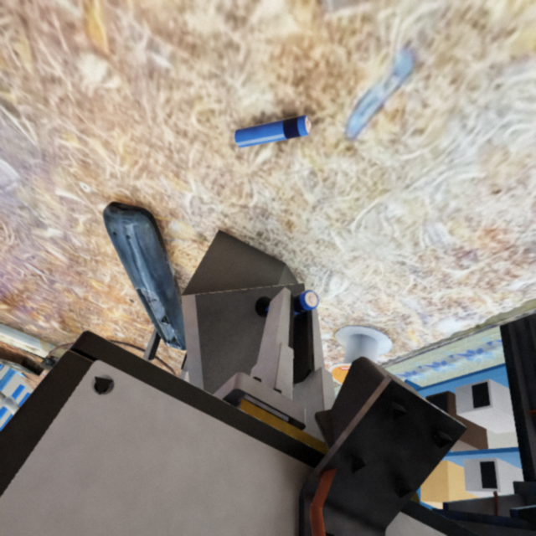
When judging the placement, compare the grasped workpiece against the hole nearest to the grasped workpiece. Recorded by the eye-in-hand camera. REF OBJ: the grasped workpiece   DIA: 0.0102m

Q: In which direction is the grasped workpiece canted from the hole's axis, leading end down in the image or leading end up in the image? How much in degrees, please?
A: down, 12°
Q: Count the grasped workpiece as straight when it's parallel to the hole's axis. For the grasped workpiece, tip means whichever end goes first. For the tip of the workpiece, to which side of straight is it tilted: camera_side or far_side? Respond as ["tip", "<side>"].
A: ["tip", "camera_side"]
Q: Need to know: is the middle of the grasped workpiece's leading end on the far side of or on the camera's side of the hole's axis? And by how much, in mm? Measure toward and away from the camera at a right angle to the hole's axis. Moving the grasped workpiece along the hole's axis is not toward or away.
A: far side, 3 mm
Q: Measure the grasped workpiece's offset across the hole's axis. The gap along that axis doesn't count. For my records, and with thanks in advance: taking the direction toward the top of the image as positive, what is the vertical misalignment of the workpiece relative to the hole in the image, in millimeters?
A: -4 mm
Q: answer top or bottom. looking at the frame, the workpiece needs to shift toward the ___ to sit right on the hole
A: top
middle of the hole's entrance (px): (264, 307)
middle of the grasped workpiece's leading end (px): (271, 313)
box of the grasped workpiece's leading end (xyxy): [264, 305, 279, 321]
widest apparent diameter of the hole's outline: 21 px
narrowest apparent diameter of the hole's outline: 19 px
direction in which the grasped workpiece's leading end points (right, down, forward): [-0.48, 0.29, 0.83]
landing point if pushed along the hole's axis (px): (269, 313)
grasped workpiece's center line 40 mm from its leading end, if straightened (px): (307, 315)
